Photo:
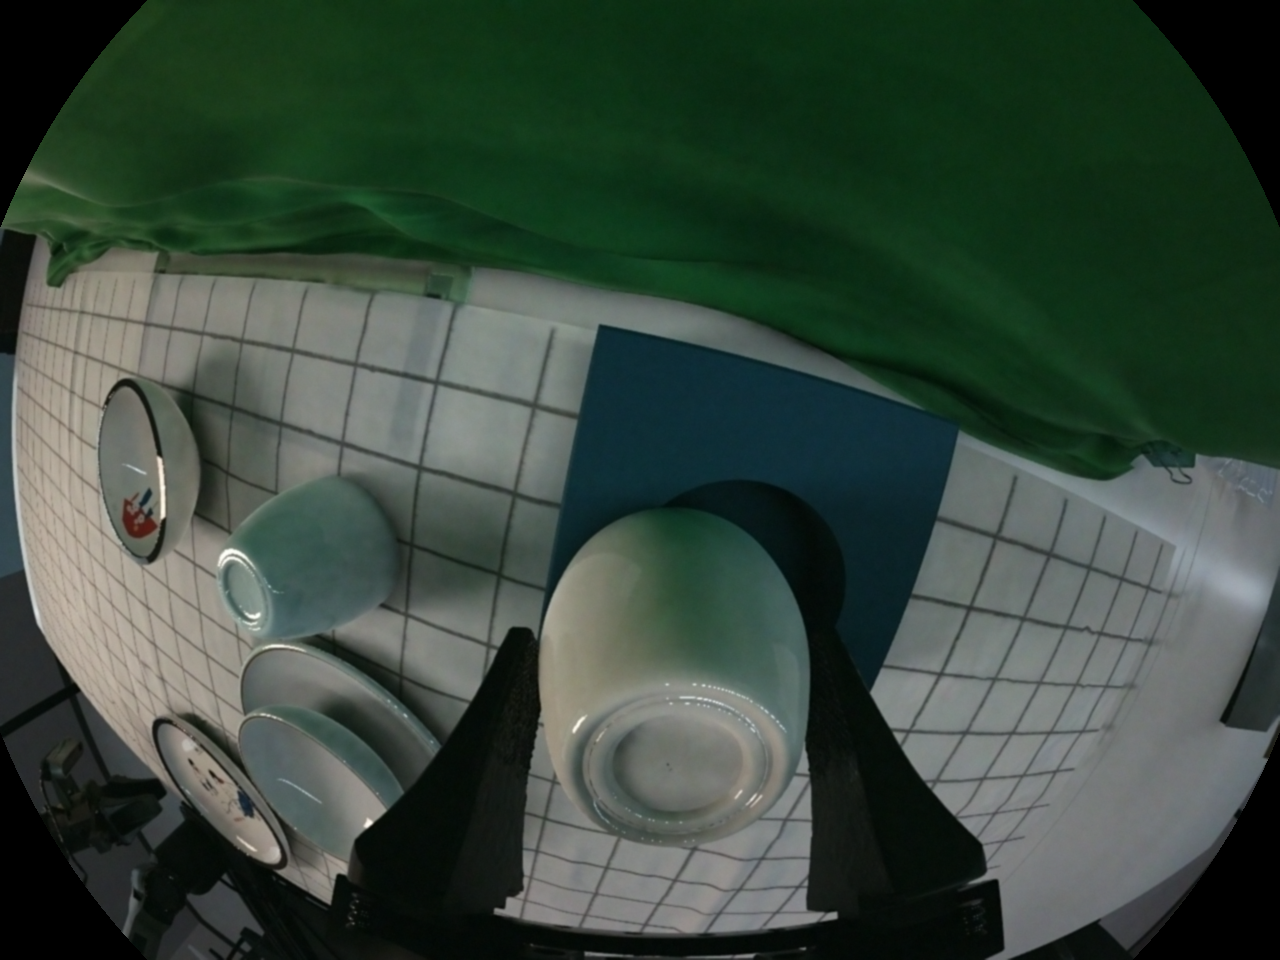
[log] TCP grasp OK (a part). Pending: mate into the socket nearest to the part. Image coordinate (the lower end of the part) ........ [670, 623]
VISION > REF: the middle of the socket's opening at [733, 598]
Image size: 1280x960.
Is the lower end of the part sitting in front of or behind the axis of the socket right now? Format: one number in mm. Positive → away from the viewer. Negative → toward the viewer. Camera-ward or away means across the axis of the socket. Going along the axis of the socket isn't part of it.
3.7
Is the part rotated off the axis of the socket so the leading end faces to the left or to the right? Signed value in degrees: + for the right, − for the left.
-1.4
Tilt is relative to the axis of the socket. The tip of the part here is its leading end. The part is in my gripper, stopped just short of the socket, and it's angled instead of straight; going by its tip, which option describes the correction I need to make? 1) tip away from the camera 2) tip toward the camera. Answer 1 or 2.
2
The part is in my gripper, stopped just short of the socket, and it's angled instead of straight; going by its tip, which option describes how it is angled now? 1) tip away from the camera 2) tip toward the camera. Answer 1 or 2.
1
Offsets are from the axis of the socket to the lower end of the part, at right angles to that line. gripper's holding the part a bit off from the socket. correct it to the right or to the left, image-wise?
to the right
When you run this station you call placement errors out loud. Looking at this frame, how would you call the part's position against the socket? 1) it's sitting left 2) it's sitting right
1
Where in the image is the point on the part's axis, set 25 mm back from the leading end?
[671, 657]
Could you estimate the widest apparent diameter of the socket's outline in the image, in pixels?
233
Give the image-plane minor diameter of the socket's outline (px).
210
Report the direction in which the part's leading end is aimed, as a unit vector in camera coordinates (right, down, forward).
[0.04, -0.07, 1.00]
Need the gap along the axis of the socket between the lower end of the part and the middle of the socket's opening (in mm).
2.9
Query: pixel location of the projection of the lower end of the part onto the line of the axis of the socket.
[734, 601]
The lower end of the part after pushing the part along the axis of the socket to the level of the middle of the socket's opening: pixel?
[670, 620]
